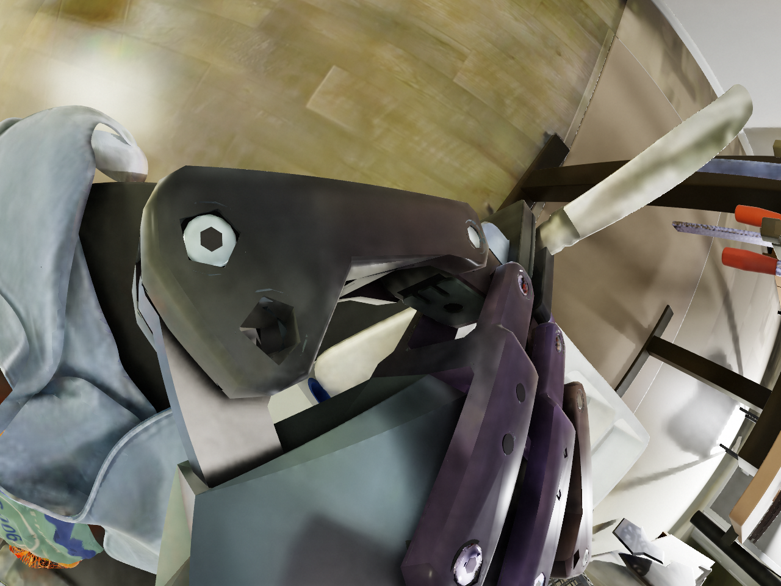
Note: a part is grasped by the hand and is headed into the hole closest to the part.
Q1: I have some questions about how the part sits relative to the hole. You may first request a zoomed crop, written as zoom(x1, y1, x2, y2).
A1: zoom(300, 290, 460, 450)
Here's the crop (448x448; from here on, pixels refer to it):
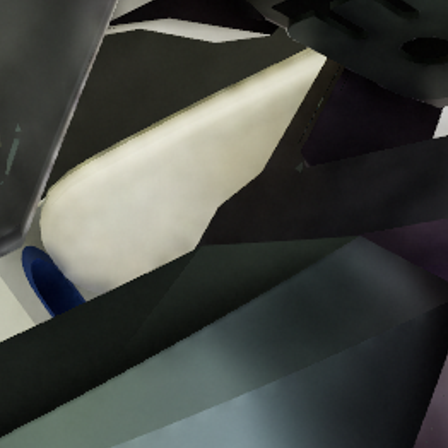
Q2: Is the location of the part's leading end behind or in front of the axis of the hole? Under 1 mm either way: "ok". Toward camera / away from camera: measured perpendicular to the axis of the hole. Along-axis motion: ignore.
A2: ok
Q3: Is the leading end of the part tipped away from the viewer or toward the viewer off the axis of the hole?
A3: Toward
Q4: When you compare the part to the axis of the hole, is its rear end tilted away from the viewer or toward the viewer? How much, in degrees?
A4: Away, 7 degrees
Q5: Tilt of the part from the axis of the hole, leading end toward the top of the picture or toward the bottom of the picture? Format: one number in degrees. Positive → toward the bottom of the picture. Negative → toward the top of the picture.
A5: 1
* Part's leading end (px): (55, 260)
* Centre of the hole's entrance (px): (75, 317)
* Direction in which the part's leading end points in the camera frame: [-0.77, 0.52, 0.37]
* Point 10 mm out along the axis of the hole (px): (115, 297)
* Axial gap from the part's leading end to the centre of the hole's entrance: 2.5 mm
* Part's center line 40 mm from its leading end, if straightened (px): (237, 155)
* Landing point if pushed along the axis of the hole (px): (46, 265)
